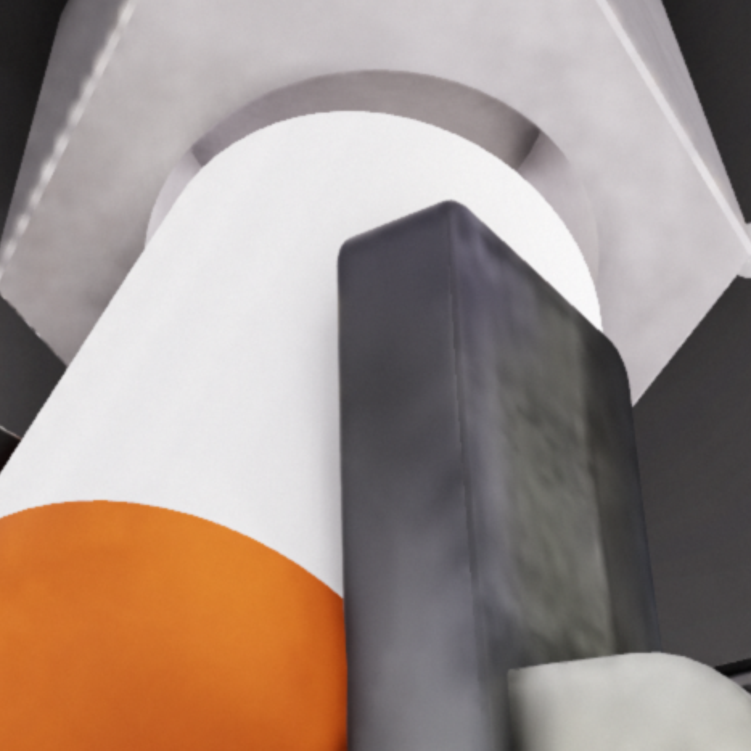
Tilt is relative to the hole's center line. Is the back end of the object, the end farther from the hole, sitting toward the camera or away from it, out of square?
Toward the camera

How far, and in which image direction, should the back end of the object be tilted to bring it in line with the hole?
16° to the right

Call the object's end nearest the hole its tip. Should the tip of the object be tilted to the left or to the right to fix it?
The tip should be tilted to the left.

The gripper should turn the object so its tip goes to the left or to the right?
So the tip goes to the left.
